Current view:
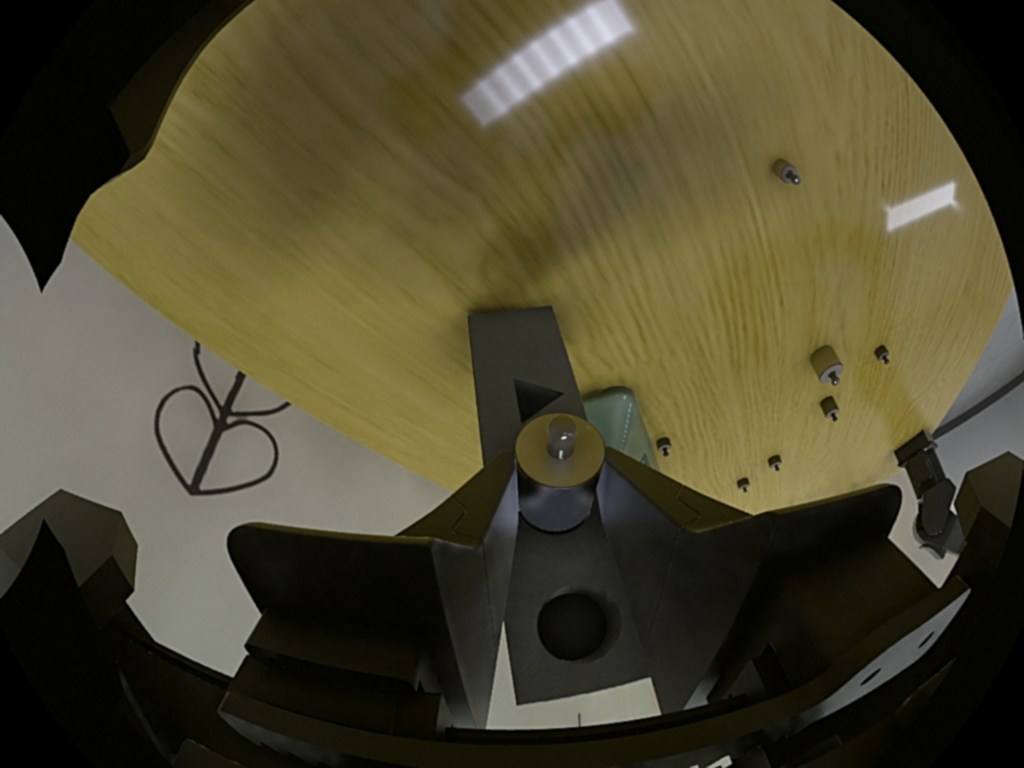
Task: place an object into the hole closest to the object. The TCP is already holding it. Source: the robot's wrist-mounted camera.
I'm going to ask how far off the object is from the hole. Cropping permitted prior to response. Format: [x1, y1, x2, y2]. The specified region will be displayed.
[430, 390, 630, 590]
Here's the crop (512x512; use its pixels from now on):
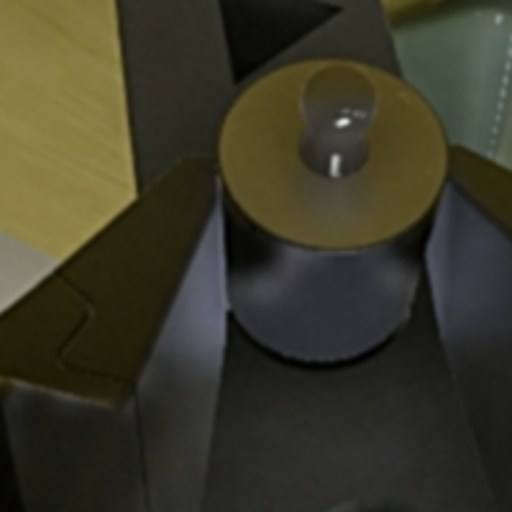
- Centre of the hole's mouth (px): (318, 278)
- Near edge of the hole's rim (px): (302, 370)
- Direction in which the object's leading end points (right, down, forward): [0.04, 0.69, 0.72]

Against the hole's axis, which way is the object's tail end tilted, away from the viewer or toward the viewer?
Away

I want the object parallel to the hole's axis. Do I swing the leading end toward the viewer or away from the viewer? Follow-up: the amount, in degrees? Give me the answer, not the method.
Away, 5°

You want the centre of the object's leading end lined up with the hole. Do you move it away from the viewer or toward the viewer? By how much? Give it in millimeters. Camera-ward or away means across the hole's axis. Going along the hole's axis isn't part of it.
Away, 2.2 mm

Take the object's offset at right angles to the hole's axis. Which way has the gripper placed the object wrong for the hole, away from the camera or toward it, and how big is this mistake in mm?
Toward the camera, 2.2 mm.
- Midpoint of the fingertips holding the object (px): (304, 195)
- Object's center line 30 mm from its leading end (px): (335, 129)
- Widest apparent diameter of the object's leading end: 192 px
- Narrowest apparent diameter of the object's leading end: 168 px
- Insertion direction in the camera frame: [0.03, 0.61, 0.79]
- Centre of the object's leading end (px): (319, 273)
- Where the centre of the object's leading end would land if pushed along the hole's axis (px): (315, 294)
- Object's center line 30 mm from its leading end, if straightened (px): (339, 156)
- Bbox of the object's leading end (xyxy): [222, 192, 414, 361]
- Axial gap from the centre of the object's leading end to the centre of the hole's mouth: 7.6 mm
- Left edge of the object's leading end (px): (224, 258)
